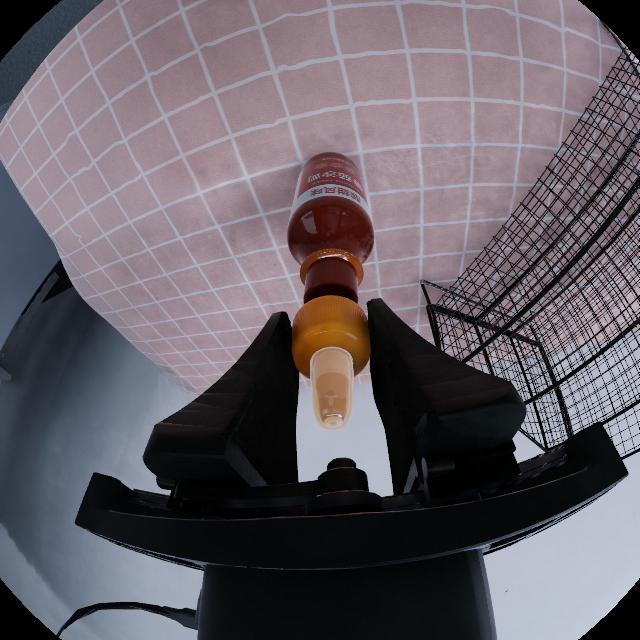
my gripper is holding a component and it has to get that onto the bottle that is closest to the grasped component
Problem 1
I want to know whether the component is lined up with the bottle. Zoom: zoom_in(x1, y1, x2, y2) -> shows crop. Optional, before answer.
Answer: zoom_in(200, 240, 490, 530)
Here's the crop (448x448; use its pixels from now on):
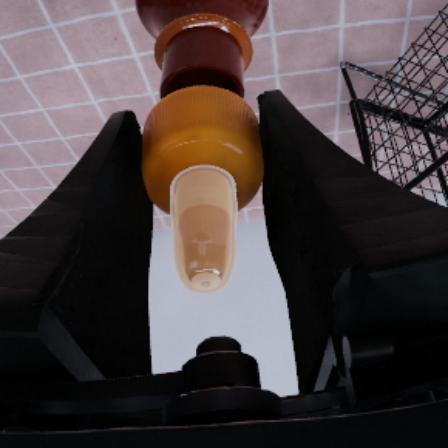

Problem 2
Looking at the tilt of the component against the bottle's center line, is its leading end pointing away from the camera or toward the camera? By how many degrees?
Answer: away, 16.5°

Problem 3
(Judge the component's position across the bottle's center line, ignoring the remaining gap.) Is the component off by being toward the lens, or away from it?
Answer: Away from the lens, 2.5 mm.

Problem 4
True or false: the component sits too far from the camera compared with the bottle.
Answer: True

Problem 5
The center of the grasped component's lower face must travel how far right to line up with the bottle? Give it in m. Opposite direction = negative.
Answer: 0.0001

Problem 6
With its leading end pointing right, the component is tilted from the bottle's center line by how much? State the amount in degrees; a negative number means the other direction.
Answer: -2.6

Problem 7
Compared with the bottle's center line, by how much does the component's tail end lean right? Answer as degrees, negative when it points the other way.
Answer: 2.6

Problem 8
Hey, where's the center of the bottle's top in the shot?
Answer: (202, 95)

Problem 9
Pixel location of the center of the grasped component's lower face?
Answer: (201, 135)

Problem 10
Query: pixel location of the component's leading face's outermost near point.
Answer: (200, 84)

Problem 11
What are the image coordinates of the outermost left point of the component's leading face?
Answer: (143, 136)

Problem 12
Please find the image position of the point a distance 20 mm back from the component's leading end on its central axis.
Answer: (204, 184)

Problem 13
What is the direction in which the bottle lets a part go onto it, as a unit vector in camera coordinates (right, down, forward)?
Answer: [0.03, -0.77, 0.63]

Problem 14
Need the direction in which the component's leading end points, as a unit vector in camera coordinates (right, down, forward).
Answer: [-0.01, -0.56, 0.83]

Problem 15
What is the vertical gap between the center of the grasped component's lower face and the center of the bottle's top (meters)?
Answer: 0.0126 m

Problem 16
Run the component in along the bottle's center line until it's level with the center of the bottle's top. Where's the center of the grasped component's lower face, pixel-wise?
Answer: (201, 101)

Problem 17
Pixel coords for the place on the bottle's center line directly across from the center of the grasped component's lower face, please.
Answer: (202, 129)

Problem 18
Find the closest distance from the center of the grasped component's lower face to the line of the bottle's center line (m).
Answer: 0.0025 m
